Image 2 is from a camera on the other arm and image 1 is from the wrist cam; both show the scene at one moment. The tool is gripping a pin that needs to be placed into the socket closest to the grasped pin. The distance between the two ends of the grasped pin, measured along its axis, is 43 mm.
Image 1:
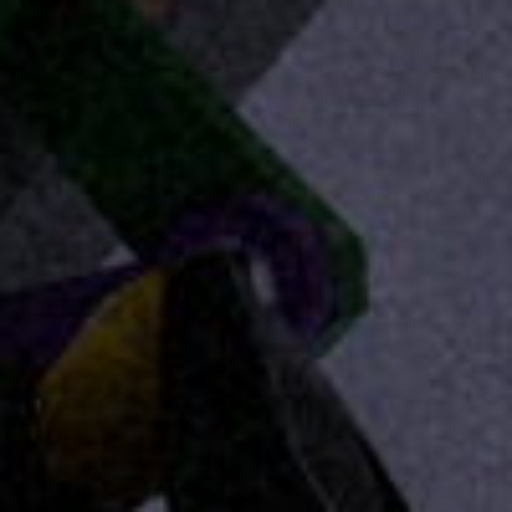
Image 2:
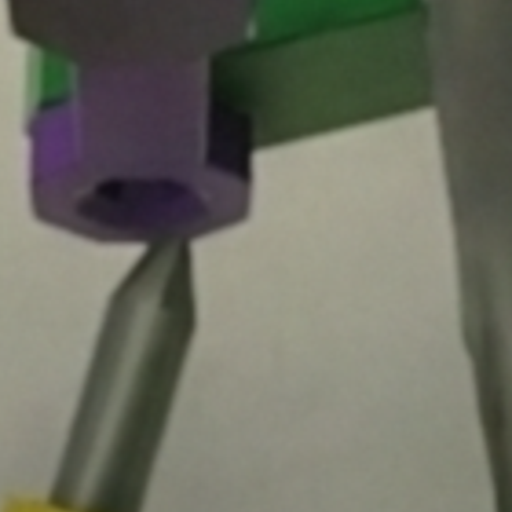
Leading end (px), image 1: [222, 261]
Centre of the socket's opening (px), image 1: [228, 288]
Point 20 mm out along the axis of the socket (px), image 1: [126, 308]
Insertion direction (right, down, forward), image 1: [0.48, 0.01, 0.88]
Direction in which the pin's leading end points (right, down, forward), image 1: [0.20, -0.23, 0.95]
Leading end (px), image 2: [175, 235]
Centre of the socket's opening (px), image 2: [140, 202]
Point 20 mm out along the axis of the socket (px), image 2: [140, 461]
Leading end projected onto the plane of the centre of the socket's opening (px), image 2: [175, 208]
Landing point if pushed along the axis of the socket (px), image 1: [232, 259]
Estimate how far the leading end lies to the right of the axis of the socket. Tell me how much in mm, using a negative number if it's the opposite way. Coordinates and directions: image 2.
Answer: 2.8
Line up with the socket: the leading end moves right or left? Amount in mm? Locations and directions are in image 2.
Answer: Left, 2.8 mm
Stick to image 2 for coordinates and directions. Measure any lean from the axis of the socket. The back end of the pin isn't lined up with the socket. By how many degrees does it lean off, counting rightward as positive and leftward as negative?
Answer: -17.5°
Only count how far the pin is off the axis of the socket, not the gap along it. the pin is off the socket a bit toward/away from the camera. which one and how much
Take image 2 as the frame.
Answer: away, 1.2 mm
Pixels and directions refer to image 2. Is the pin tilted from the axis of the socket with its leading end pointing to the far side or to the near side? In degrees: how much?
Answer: Near side, 12.5°
